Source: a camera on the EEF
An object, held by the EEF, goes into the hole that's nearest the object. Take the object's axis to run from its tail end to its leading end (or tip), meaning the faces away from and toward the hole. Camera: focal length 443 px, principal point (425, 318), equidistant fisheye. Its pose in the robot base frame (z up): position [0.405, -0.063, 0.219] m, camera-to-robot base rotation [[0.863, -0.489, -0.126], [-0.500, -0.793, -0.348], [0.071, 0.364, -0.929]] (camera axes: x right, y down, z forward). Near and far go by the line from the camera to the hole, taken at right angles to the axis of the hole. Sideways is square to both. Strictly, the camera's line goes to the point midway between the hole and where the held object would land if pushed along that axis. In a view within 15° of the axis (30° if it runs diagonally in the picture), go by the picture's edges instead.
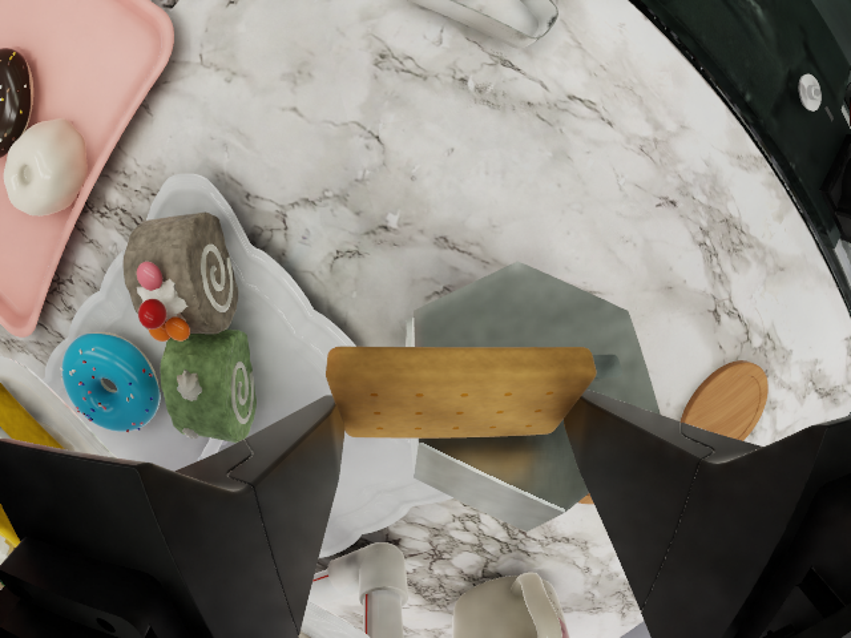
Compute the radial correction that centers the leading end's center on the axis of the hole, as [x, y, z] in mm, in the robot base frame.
[33.7, -6.3, -18.0]
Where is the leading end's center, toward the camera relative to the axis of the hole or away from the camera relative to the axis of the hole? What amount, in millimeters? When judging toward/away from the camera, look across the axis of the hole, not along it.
Toward, 35.1 mm
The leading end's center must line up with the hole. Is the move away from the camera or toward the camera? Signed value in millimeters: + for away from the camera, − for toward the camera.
35.1
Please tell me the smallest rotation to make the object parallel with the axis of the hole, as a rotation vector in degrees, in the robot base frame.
[1, -1, 0]
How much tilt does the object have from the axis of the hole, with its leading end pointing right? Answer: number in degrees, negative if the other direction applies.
0
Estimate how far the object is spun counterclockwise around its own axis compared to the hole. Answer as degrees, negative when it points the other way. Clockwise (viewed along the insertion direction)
-1
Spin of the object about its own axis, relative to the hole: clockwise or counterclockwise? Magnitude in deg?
Clockwise, 1 degree
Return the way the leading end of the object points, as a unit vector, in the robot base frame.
[-0.44, -0.71, -0.55]
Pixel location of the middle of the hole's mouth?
(541, 368)
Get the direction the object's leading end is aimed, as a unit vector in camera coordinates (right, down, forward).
[-0.06, 0.58, 0.81]
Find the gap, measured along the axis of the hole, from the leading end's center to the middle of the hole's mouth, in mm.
8.0 mm
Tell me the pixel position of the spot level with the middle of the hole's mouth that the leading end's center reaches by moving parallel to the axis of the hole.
(448, 436)
